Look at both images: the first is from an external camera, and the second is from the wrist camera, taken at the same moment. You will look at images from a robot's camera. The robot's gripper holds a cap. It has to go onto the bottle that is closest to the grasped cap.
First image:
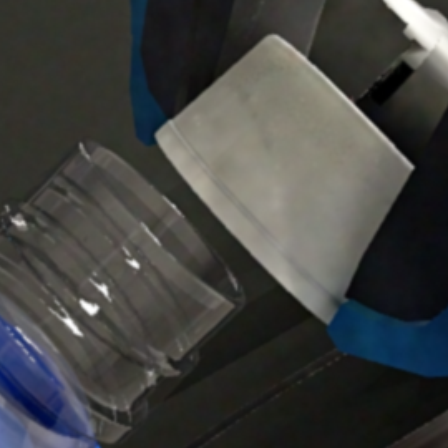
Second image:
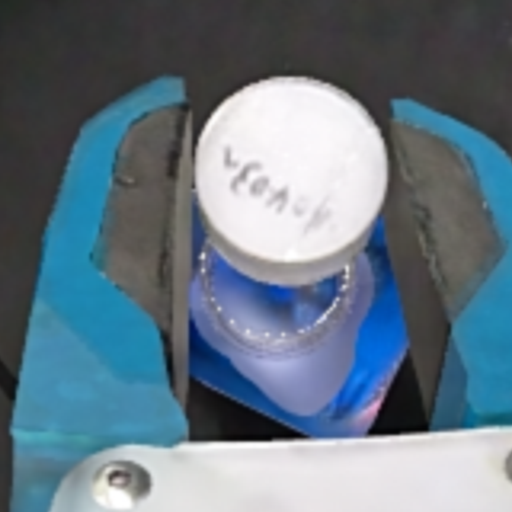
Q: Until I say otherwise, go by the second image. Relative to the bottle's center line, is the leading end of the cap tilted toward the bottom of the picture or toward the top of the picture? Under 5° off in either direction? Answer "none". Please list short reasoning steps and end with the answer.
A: Leading end at [289, 194]
20 mm back along its center line: [290, 172]
If it were straight, that would be at [290, 174]
The difference has a component of 2.0 px toward the top of the picture
At about 4.84 px/mm, that's 2.0 / 4.84 = 0.4 mm
Its back end leans asin(0.4 / 20) = 1° that way, so its leading end points toward the bottom of the picture
Answer: none

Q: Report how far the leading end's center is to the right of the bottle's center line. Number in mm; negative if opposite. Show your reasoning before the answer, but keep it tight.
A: Leading end at [289, 194], bottle at [275, 266]
Gap along the axis ≈ 5.8 mm
Pushed straight on, it lands at [289, 200]
Its miss has a component of 13.5 px to the right
Scale that way ≈ 4.45 px/mm
Offset = 13.5 / 4.45 = 3.0 mm
Answer: +3.0

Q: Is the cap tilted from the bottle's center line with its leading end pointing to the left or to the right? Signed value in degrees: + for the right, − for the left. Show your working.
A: Leading end at [289, 194]
20 mm back along its center line: [290, 172]
If it were straight, that would be at [290, 174]
The difference has a component of 0.3 px to the left
At about 5.0 px/mm, that's 0.3 / 5.0 = 0.1 mm
Its back end leans asin(0.1 / 20) = 0° that way
Answer: 0

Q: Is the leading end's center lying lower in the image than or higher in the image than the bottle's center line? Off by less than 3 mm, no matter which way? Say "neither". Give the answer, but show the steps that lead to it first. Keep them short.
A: Leading end at [289, 194], bottle at [275, 266]
Gap along the axis ≈ 5.8 mm
Pushed straight on, it lands at [289, 200]
Its miss has a component of 66.5 px toward the top of the picture
Scale that way ≈ 4.35 px/mm
Offset = 66.5 / 4.35 = 15.3 mm
Answer: higher

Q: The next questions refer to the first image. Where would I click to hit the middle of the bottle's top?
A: [165, 216]

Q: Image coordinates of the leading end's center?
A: [246, 229]

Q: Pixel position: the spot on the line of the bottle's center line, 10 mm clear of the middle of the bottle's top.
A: [215, 168]

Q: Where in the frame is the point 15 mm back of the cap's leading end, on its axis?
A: [319, 162]

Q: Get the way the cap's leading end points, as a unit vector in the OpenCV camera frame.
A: [-0.71, 0.69, 0.15]

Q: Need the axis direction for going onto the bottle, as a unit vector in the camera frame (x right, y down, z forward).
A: [-0.70, 0.69, 0.17]

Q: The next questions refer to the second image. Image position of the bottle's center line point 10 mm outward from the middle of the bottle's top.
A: [274, 260]

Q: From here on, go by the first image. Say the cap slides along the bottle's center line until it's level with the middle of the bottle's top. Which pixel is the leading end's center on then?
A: [219, 255]

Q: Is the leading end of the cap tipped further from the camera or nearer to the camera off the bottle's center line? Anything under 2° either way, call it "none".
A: none
